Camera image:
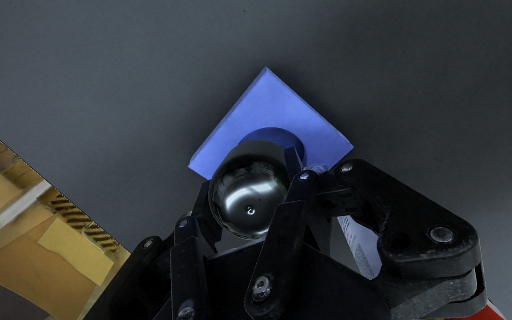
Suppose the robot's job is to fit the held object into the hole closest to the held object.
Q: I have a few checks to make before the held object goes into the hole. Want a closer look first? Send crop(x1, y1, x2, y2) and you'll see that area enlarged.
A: crop(180, 120, 350, 290)
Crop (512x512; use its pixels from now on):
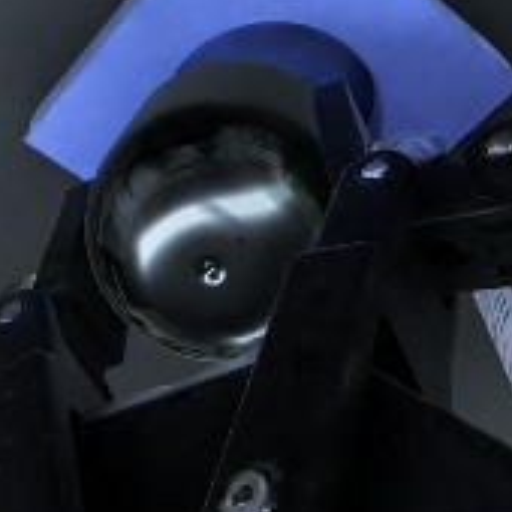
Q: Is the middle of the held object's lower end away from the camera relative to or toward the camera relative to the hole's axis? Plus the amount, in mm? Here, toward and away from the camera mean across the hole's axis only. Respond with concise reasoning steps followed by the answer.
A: Leading end at [235, 170], hole at [271, 126]
Gap along the axis ≈ 11.4 mm
Pushed straight in, it lands at [234, 145]
Its miss has a component of 15.7 px away from the camera
Scale that way ≈ 3.57 px/mm
Offset = 15.7 / 3.57 = 4.4 mm
Answer: 4.4 mm away
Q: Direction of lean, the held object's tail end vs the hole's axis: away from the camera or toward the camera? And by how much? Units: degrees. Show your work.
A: Leading end at [235, 170]
50 mm back along its center line: [212, 264]
If it were straight, that would be at [241, 317]
The difference has a component of 49.7 px toward the camera
At about 4.46 px/mm, that's 49.7 / 4.46 = 11.1 mm
Its tail end leans asin(11.1 / 50) = 13° that way, so its leading end points away from the camera
Answer: 13° toward
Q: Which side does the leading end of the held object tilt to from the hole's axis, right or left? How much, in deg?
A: 5° right
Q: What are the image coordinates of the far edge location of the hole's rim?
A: [277, 218]
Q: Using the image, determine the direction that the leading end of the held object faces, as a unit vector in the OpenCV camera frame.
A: [0.09, -0.27, 0.96]
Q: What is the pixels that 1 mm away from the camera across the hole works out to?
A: 3.6
